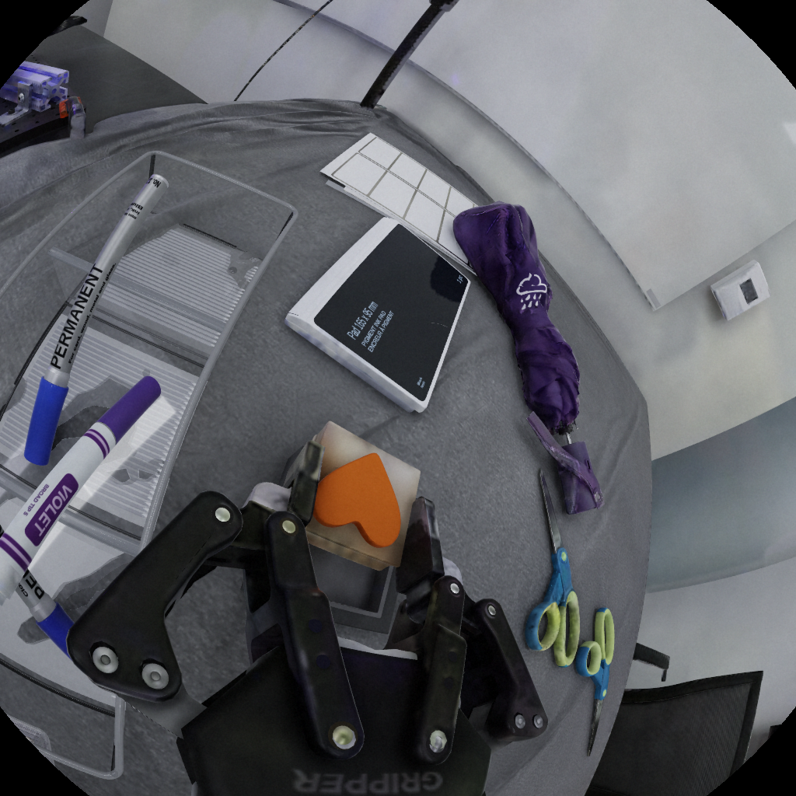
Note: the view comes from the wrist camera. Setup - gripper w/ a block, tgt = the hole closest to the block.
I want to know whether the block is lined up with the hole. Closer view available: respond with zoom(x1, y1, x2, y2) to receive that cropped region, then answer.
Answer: zoom(160, 380, 570, 790)
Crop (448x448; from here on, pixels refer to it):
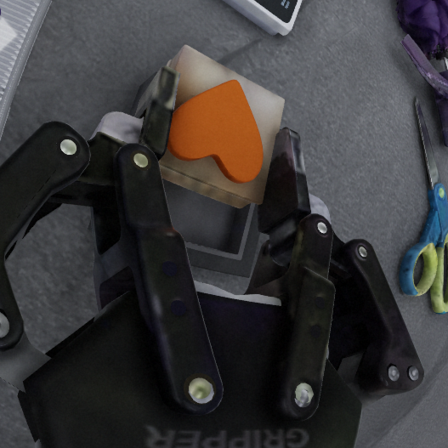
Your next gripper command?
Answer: Swing the block's back end 6° down in the image and 3° towards the camera, pivoting on its leading end. Turn it 3° counterclockwise, as seen from its back end. Shift the block 26.2 mm down in the image and 8.6 mm away from the camera. Then push it straight in.
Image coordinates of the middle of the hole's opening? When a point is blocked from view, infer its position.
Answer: (204, 193)
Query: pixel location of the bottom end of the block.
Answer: (201, 135)
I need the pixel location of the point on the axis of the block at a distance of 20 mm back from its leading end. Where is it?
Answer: (225, 123)
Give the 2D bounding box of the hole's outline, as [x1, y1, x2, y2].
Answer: [137, 126, 260, 255]
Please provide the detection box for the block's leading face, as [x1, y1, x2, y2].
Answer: [127, 61, 261, 209]
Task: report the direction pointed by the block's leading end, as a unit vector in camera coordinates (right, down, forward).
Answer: [-0.56, 0.47, 0.68]
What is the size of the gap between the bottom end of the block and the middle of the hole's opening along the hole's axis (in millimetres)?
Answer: 26.1 mm
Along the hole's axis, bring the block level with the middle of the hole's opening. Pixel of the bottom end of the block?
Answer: (179, 142)
